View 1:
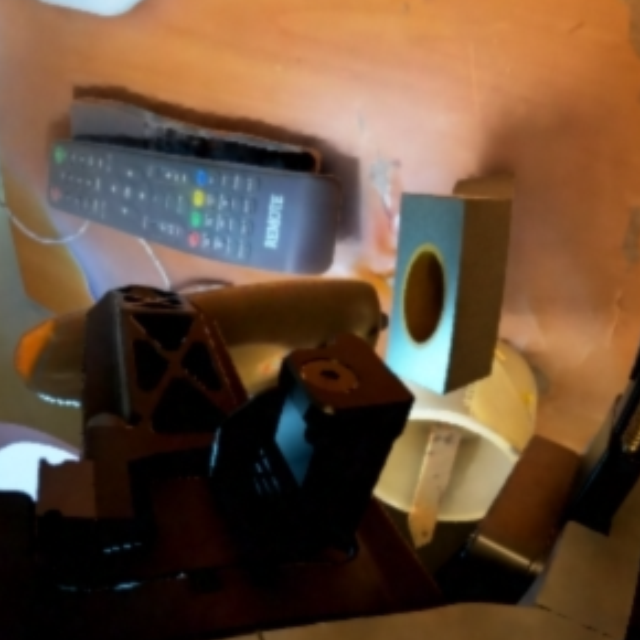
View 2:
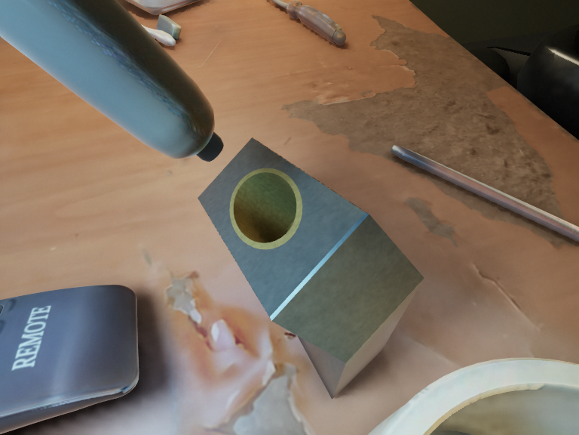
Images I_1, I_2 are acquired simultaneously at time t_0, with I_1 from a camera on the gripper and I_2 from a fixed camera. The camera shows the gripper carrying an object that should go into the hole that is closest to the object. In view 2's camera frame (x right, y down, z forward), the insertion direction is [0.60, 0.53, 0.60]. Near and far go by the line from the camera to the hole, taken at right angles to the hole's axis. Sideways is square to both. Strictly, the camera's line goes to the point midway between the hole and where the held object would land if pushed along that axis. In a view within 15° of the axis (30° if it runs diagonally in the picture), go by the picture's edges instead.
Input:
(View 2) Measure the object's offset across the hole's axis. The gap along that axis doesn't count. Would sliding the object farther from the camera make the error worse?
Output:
No
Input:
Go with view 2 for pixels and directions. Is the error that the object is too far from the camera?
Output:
No
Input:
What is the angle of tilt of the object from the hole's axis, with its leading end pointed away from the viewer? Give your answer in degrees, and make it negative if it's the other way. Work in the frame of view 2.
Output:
0
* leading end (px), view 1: (383, 320)
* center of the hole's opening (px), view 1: (423, 298)
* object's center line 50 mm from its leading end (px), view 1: (265, 339)
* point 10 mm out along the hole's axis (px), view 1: (406, 300)
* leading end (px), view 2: (215, 152)
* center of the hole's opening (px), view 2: (261, 204)
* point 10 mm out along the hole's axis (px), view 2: (240, 185)
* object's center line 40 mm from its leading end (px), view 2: (65, 20)
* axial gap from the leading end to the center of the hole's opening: 25 mm
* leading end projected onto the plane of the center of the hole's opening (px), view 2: (273, 204)
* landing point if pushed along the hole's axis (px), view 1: (426, 311)
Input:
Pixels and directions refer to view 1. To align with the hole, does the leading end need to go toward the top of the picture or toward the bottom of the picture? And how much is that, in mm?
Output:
up, 6 mm
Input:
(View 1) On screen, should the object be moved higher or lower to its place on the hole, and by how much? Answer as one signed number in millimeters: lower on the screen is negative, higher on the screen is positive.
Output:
+6 mm
